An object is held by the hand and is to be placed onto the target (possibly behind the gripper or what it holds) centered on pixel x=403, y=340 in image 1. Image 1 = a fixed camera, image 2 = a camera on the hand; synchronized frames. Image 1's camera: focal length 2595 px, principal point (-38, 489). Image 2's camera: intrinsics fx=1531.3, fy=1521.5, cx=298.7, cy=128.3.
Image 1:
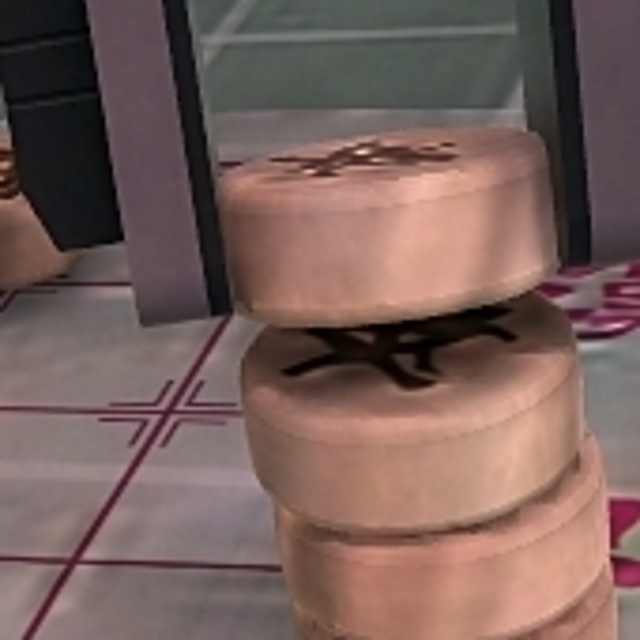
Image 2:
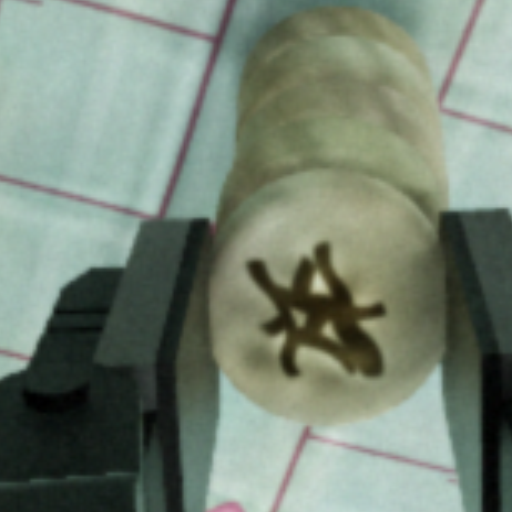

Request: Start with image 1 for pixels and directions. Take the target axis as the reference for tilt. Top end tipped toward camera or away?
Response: away
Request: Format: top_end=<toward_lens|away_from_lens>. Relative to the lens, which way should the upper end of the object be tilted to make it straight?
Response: top_end=toward_lens
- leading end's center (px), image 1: (393, 290)
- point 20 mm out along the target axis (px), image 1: (371, 92)
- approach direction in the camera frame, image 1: [0.20, 0.85, 0.49]
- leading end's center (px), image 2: (327, 281)
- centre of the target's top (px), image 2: (329, 256)
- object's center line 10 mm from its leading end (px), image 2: (328, 313)
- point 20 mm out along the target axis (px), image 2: (329, 371)
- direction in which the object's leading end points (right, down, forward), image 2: [0.01, -0.22, 0.98]
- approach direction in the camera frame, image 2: [0.02, -0.47, 0.88]
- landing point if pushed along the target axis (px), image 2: (327, 258)
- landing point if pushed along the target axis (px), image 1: (399, 342)
